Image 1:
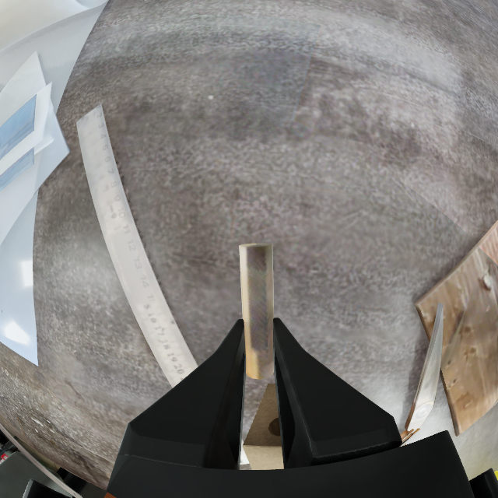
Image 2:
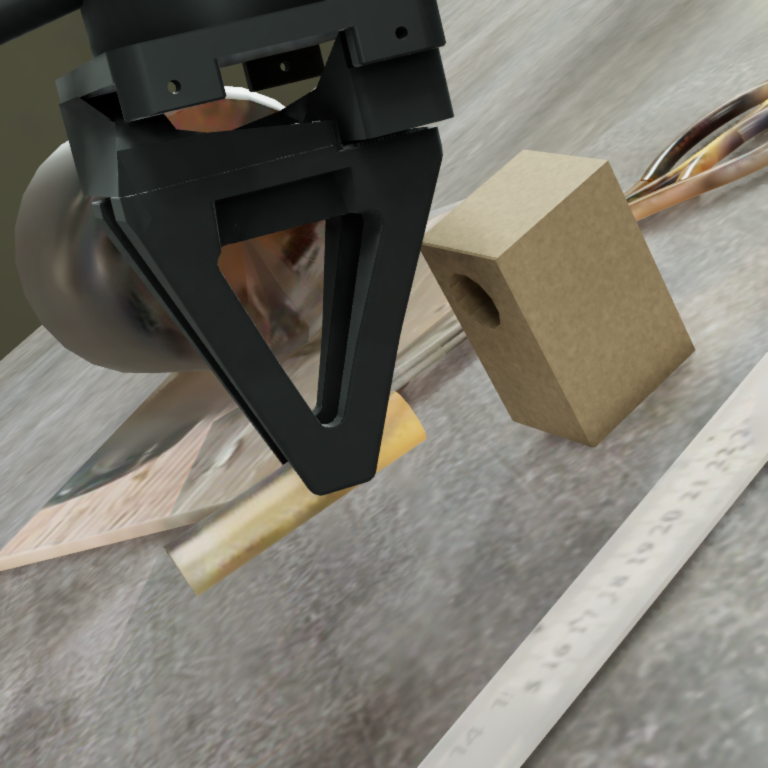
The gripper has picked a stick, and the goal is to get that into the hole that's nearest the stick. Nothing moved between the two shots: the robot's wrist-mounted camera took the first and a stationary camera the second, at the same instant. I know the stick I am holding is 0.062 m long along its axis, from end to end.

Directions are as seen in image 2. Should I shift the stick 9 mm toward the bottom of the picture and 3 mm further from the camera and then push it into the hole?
Not yet. That move goes the wrong way. Swing the stick's rear end 7° toward the bottom of the picture and 9° nearer to the camera, pivoting on its leading end. Shift the stick 9 mm toward the top of the picture and 3 mm further from the camera. Then push it straight in.
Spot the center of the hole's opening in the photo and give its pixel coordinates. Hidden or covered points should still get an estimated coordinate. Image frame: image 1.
(284, 425)
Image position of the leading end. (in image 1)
(259, 371)
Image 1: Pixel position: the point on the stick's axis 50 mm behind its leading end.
(256, 273)
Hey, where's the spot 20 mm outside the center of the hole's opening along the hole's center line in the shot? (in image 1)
(277, 397)
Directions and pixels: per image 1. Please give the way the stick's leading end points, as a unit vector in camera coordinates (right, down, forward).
[0.05, 0.99, 0.13]
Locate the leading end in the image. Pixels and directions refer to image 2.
(408, 414)
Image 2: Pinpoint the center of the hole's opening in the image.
(474, 300)
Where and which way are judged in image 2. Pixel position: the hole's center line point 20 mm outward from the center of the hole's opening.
(415, 353)
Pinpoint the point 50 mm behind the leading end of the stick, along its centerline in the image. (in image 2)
(225, 540)
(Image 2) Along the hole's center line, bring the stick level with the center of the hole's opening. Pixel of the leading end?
(505, 327)
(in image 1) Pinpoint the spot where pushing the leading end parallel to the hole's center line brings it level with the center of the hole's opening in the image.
(272, 417)
